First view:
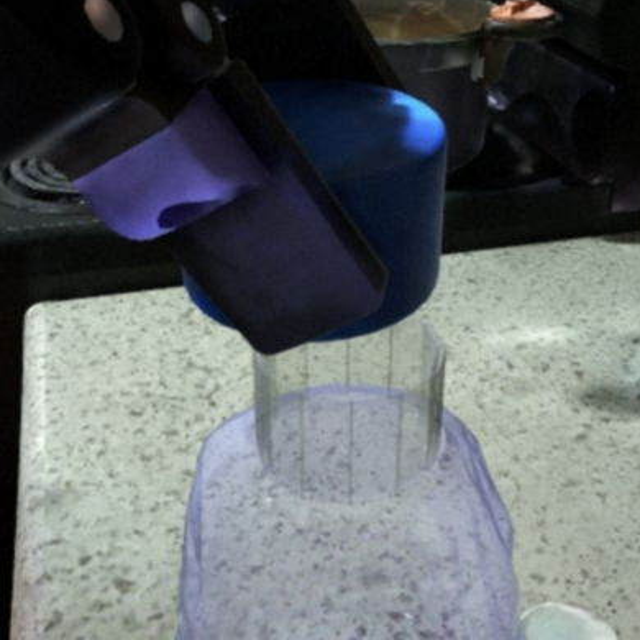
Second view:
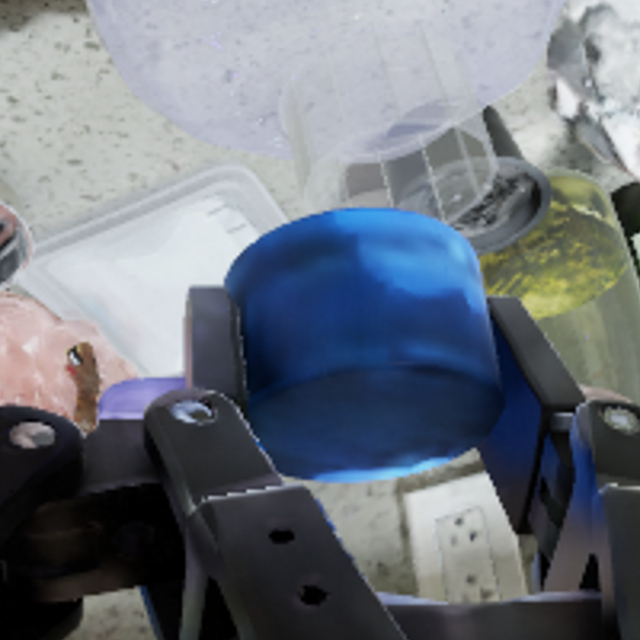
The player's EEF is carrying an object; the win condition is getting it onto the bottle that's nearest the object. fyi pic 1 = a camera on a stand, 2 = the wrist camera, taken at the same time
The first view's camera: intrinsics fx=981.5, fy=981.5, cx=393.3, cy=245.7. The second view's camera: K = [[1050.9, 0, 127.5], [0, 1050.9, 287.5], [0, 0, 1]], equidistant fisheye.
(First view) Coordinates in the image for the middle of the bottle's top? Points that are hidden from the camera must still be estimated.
(350, 346)

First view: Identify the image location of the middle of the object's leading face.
(311, 273)

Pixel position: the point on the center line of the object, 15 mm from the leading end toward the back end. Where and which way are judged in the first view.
(310, 192)

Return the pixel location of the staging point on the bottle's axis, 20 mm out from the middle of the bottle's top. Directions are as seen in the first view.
(351, 250)

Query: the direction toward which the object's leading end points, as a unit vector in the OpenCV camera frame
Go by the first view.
[-0.03, 0.87, 0.50]

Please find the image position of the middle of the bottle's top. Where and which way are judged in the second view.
(400, 184)

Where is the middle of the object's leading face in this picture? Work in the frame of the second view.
(350, 280)

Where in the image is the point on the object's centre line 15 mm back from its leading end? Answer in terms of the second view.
(360, 363)

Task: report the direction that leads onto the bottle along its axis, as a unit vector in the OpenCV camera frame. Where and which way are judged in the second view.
[-0.07, -0.84, 0.54]

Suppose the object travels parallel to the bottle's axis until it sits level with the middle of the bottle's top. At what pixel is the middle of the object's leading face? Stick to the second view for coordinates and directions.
(326, 173)

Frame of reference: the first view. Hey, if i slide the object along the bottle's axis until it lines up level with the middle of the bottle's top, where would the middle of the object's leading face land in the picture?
(312, 385)

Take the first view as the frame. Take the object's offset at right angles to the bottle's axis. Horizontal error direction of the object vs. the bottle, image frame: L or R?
L

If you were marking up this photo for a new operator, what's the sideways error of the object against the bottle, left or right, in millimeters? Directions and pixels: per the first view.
Left, 6.8 mm

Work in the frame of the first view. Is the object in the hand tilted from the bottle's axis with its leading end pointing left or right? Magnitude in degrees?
0°

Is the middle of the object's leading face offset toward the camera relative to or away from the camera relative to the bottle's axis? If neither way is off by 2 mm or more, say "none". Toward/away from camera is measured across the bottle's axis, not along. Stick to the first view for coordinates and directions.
Toward

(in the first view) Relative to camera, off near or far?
Near

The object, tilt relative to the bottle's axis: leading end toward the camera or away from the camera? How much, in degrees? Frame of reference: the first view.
4° away

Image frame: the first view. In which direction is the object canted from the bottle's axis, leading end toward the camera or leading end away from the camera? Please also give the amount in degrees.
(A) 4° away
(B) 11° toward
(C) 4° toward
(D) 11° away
A
